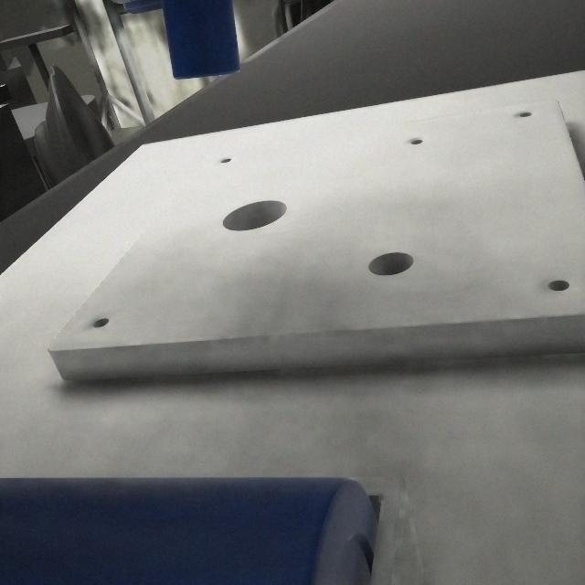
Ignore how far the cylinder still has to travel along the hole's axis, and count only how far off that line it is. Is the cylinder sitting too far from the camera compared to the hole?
Yes
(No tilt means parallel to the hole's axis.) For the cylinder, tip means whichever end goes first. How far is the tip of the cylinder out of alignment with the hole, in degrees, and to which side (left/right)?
8.7 degrees, left
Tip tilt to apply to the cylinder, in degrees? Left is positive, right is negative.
-8.7°
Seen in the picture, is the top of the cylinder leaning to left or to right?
right
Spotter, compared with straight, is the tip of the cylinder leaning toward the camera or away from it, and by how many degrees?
Toward the camera, 9.7°
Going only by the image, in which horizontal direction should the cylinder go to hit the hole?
Rightward
